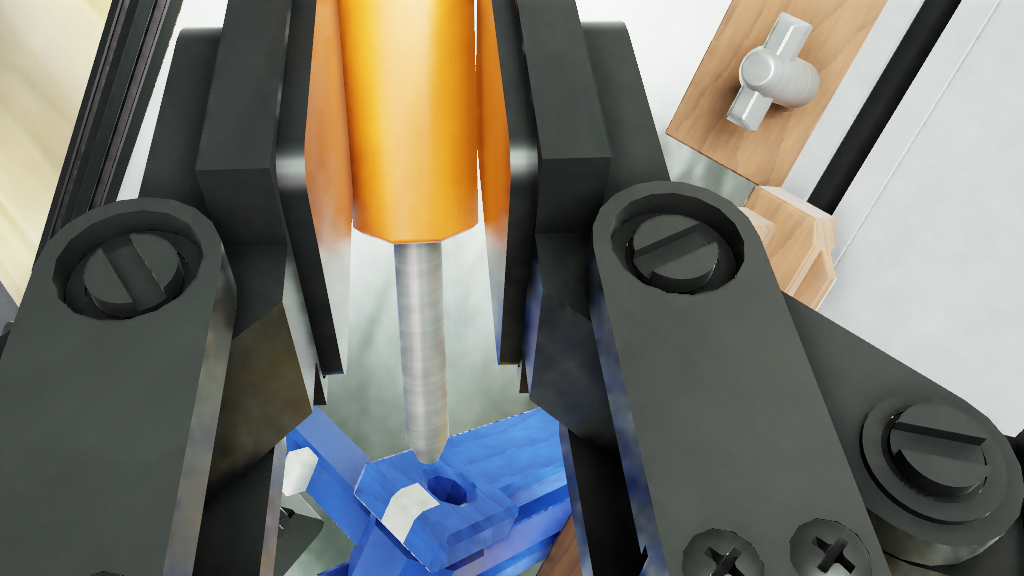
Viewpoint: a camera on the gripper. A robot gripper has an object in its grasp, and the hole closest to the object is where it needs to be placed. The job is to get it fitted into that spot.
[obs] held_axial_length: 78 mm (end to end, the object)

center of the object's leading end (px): (428, 459)
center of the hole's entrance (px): (449, 485)
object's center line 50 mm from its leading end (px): (410, 105)
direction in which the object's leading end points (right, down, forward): [0.00, 0.91, 0.42]
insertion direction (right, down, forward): [-0.40, 0.84, 0.35]
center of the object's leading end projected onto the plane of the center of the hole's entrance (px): (407, 503)
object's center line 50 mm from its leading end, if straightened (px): (581, 138)

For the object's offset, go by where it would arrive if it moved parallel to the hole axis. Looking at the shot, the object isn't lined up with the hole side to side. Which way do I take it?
Right

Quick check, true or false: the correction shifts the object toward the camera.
False

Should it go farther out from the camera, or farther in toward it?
Farther out from the camera, 9 mm.

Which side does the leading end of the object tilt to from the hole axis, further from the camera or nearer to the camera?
further
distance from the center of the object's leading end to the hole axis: 10 mm
